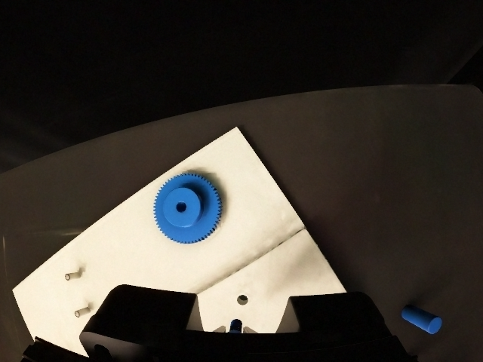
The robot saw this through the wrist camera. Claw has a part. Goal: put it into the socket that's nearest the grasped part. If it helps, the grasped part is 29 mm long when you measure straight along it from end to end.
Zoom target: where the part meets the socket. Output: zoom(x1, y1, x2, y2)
zoom(190, 262, 290, 362)
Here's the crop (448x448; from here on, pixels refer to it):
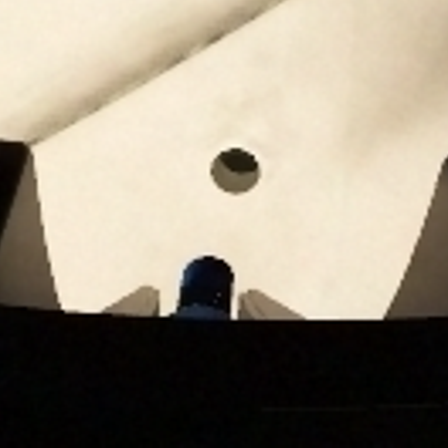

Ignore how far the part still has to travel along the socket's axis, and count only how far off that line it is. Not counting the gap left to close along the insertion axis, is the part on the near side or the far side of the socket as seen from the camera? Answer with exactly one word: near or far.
far

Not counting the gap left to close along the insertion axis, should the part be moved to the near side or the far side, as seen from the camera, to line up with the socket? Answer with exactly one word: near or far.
near

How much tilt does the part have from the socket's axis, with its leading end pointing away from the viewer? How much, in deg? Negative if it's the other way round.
-6

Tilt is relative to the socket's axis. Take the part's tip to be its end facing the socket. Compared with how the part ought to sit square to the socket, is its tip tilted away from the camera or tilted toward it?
Toward it

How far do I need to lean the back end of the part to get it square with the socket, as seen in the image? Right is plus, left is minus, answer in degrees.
-5°

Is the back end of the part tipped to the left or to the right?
right

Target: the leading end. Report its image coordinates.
(208, 275)

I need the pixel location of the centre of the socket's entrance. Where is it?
(235, 171)

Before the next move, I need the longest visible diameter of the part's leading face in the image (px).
52 px

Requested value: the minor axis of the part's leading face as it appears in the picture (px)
42 px

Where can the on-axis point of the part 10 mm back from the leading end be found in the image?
(204, 305)

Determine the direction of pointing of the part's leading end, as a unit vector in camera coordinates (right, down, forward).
[0.04, 0.08, 1.00]

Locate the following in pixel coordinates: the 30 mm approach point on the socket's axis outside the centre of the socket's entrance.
(219, 221)

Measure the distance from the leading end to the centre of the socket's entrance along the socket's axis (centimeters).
2.89 cm

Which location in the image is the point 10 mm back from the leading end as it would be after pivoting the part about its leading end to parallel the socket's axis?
(201, 298)

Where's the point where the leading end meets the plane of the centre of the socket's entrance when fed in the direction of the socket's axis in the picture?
(225, 221)
